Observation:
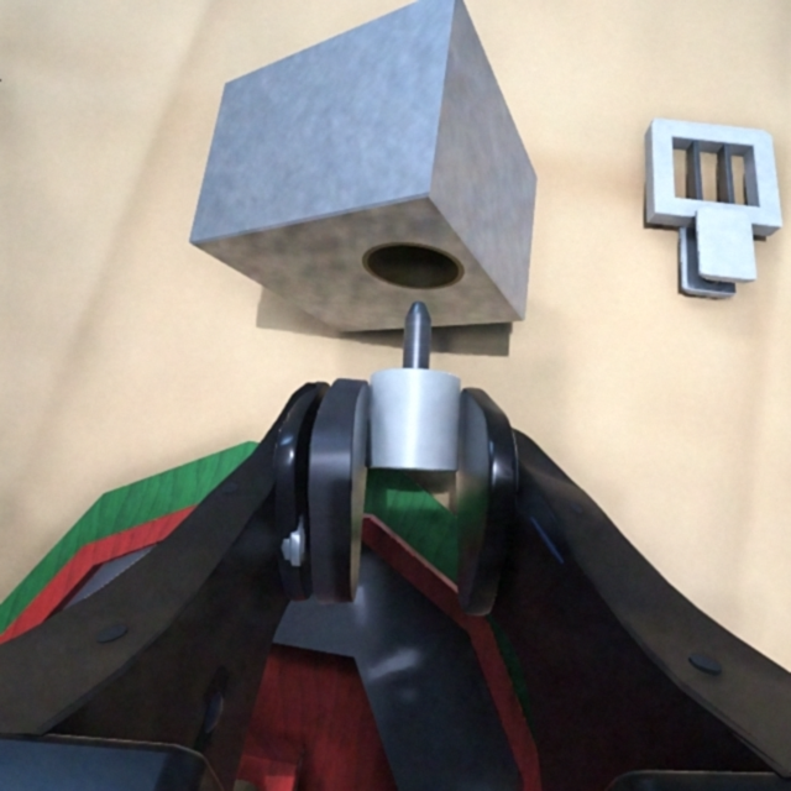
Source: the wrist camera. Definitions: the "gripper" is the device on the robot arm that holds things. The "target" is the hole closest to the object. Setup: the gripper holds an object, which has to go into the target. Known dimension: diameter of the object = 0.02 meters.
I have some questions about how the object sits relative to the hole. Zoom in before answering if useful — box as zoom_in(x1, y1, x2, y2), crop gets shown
zoom_in(240, 210, 630, 600)
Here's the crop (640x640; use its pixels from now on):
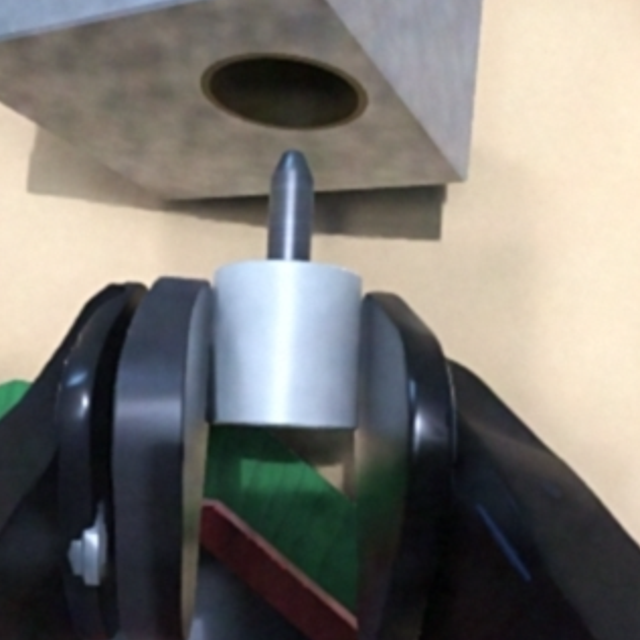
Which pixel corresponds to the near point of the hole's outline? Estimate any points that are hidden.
[287, 58]
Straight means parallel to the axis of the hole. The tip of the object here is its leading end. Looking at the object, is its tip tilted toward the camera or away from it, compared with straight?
toward
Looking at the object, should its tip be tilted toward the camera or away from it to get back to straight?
away
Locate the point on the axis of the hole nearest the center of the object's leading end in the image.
[276, 150]
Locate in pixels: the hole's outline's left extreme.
[208, 85]
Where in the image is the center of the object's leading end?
[293, 152]
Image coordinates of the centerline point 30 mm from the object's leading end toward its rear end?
[283, 369]
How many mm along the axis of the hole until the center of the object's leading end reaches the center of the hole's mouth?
8.2 mm
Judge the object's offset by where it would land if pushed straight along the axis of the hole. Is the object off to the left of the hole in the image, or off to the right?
It's off to the right.
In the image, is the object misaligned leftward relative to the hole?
No
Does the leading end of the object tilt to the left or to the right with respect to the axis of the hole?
Left
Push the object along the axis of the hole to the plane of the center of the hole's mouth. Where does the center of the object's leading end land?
[300, 97]
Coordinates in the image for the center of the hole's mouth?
[283, 95]
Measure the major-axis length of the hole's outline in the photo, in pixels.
151 px
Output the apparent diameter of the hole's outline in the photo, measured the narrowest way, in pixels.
67 px
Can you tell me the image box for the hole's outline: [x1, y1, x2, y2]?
[208, 57, 359, 127]
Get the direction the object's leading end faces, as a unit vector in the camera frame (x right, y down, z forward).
[0.05, -0.99, 0.16]
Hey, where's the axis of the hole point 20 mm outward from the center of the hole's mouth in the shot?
[265, 232]
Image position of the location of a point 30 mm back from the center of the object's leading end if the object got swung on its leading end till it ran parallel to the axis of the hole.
[265, 367]
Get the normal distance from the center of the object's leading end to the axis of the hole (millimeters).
2.4 mm
